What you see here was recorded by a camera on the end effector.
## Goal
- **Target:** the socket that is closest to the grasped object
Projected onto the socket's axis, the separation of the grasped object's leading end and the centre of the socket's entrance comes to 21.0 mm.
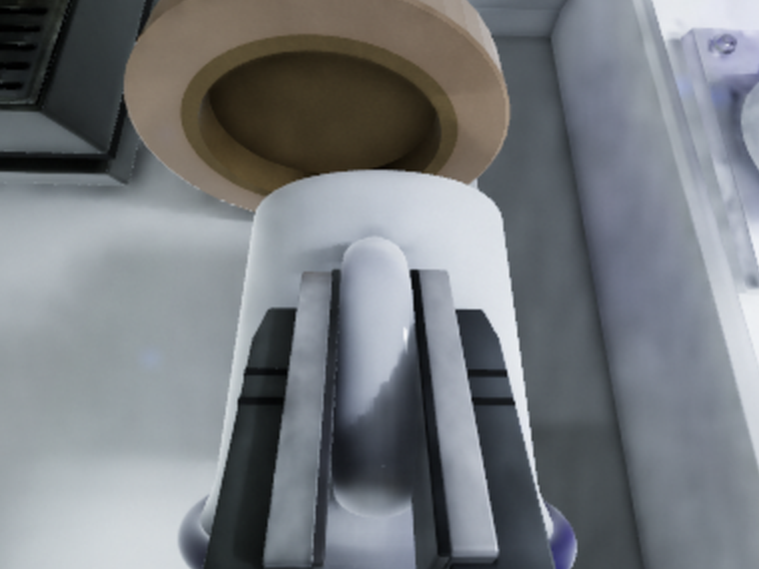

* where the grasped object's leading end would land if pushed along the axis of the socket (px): [376, 162]
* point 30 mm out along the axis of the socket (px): [314, 220]
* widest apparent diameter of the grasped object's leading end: 229 px
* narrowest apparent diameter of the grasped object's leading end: 75 px
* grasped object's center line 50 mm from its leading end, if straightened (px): [377, 378]
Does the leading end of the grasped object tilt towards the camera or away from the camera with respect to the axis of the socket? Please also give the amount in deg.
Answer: towards, 9°
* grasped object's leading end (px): [376, 212]
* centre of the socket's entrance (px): [321, 142]
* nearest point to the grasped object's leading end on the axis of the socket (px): [316, 194]
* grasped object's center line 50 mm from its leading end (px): [376, 380]
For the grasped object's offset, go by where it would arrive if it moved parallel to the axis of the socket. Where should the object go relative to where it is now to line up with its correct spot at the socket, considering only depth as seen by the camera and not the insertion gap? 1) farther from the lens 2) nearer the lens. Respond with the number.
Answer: 2
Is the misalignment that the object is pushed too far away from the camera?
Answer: Yes
